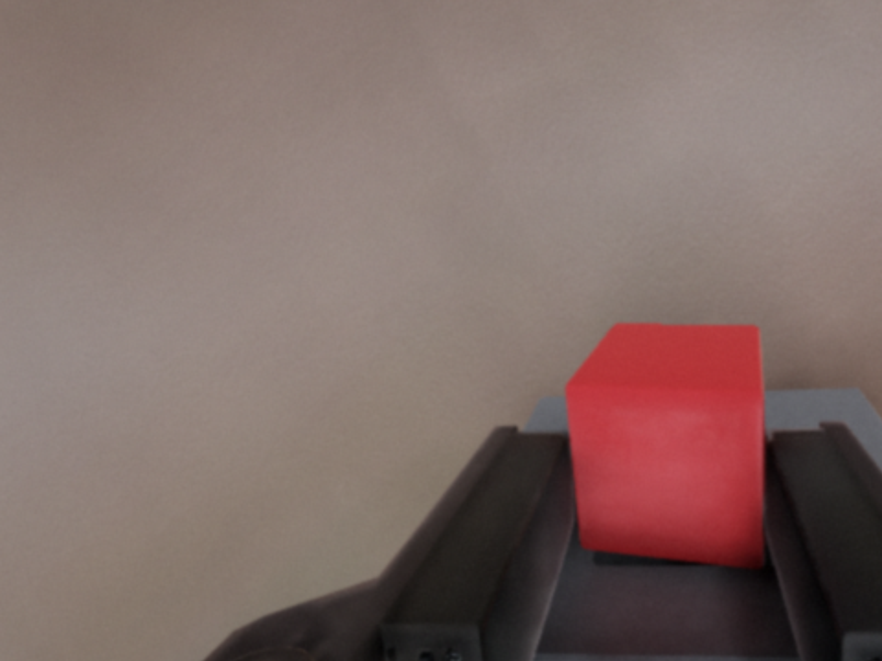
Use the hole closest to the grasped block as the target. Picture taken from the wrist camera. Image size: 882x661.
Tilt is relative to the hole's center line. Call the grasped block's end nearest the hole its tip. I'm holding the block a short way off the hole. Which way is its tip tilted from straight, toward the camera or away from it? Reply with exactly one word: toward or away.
toward

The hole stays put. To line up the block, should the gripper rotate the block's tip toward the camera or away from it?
Rotate the tip 2° away from the camera.

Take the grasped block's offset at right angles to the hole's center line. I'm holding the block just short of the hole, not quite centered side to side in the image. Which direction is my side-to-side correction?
Rightward.

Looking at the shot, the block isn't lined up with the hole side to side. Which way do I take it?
Right

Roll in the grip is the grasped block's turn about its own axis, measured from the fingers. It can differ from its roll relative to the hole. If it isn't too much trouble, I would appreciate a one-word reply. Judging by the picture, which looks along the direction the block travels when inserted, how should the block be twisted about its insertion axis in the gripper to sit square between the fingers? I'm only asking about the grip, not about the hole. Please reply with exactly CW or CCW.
CCW

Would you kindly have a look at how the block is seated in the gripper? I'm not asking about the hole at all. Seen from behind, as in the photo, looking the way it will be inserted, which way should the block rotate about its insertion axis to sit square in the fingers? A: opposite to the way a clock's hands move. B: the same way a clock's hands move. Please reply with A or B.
A

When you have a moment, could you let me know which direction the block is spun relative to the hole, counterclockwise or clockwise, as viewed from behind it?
Clockwise

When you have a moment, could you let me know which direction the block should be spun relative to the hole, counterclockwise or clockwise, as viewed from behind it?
Counterclockwise

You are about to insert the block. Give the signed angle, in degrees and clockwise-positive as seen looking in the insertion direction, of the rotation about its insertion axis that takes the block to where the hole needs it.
-8°

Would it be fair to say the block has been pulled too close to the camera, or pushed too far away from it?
pulled

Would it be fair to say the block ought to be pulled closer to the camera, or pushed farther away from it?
pushed

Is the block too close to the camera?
Yes.
